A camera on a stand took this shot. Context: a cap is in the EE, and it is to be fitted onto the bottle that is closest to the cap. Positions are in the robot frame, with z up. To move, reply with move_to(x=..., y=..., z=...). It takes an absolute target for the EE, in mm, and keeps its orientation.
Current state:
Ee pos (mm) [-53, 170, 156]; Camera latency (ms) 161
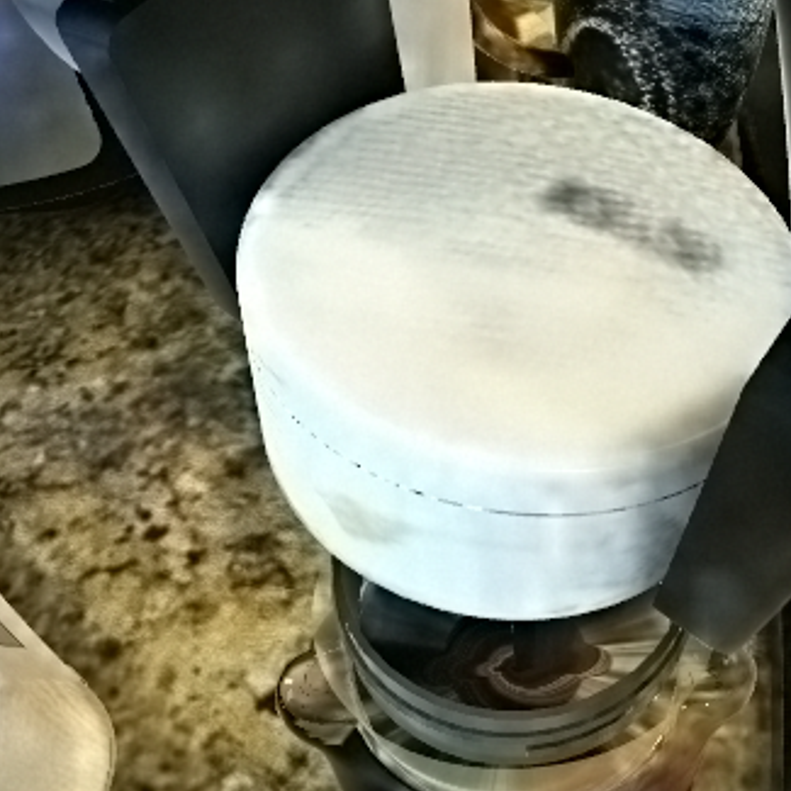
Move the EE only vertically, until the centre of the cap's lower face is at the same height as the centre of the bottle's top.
move_to(x=-53, y=170, z=145)
